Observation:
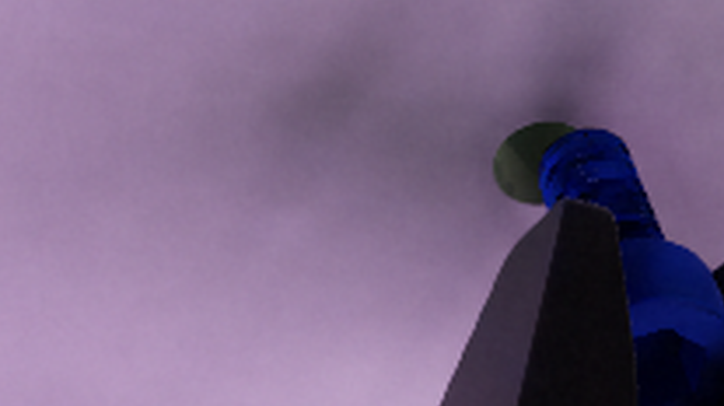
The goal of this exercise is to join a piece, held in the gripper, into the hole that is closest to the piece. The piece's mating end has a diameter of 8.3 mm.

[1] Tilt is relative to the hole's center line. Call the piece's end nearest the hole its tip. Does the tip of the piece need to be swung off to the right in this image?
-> Yes.

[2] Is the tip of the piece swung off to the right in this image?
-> No.

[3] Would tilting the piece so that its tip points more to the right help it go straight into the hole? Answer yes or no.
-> yes

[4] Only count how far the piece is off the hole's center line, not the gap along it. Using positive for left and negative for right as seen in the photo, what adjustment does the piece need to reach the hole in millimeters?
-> +3.3 mm

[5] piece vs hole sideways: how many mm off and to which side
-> 3.3 mm, right

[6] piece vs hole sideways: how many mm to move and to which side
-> 3.3 mm, left

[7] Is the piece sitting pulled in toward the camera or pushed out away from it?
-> Pulled in toward the camera, 2.7 mm.

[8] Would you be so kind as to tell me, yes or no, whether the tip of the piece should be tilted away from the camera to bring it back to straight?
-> No

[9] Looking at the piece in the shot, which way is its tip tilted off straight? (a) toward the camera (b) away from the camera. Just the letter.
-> b

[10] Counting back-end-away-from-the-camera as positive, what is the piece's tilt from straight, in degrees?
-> -2.1 degrees
